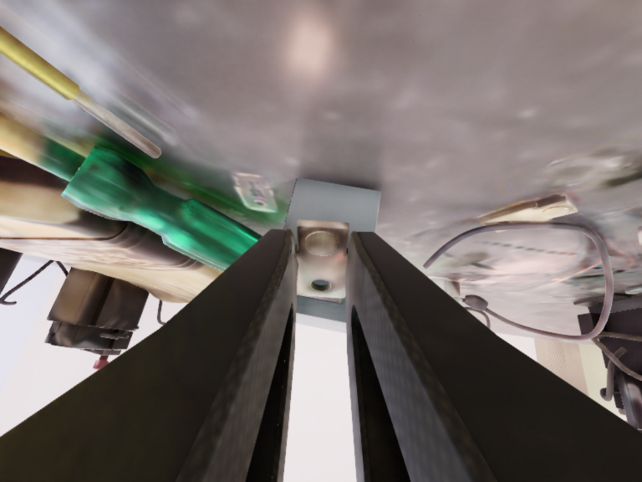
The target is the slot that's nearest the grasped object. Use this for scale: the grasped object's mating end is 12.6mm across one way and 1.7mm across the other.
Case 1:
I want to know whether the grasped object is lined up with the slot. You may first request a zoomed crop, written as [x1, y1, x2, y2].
[240, 190, 380, 330]
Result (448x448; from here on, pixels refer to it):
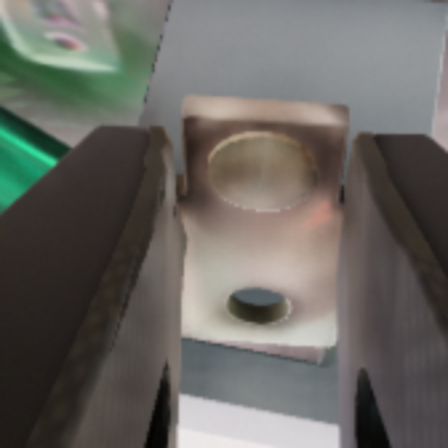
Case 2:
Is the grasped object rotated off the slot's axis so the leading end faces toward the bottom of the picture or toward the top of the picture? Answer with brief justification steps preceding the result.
Leading end at (256, 334)
20 mm back along its center line: (263, 171)
If it were straight, that would be at (258, 266)
The difference has a component of 100.7 px toward the top of the picture
At about 15.17 px/mm, that's 100.7 / 15.17 = 6.6 mm
Its back end leans asin(6.6 / 20) = 19° that way, so its leading end points toward the bottom of the picture
Final answer: down
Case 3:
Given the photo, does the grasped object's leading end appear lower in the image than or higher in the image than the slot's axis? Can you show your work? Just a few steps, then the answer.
Leading end at (256, 334), slot at (251, 334)
Gap along the axis ≈ 9.6 mm
Pushed straight in, it lands at (256, 356)
Its miss has a component of 22.1 px toward the bottom of the picture
Scale that way ≈ 11.01 px/mm
Offset = 22.1 / 11.01 = 2.0 mm
Final answer: lower
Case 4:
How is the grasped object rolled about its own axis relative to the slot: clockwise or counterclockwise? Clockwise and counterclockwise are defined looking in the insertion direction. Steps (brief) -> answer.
Across its leading end, its midline runs from (179, 329) to (334, 339)
Matched to the slot, that would run from (181, 321) to (333, 347)
So it's rolled about 7° counterclockwise
Final answer: counterclockwise
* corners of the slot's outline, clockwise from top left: (181, 304), (327, 332), (322, 364), (174, 335)
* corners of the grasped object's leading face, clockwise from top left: (181, 319), (334, 330), (333, 349), (178, 338)
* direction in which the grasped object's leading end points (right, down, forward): [-0.02, 0.67, 0.75]
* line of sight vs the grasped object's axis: 31 degrees
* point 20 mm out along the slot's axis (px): (250, 275)
